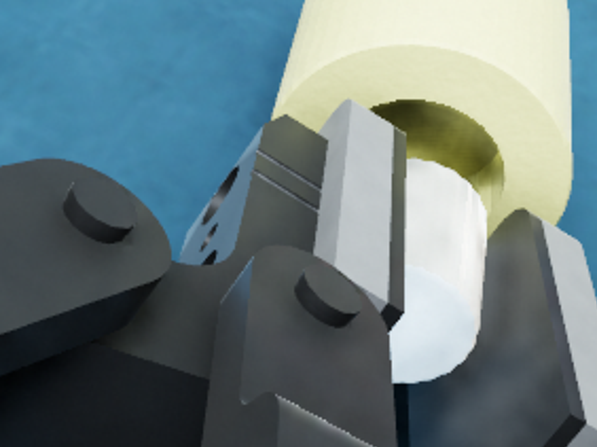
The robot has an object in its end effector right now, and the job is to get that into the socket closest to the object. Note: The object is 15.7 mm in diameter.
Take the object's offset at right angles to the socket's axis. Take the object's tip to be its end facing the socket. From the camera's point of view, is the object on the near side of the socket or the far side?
The far side.
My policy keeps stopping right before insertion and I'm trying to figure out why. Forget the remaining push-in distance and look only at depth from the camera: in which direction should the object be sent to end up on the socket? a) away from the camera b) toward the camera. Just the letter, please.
b
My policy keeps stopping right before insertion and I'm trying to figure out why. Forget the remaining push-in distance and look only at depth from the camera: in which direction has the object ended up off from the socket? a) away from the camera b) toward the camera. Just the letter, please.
a
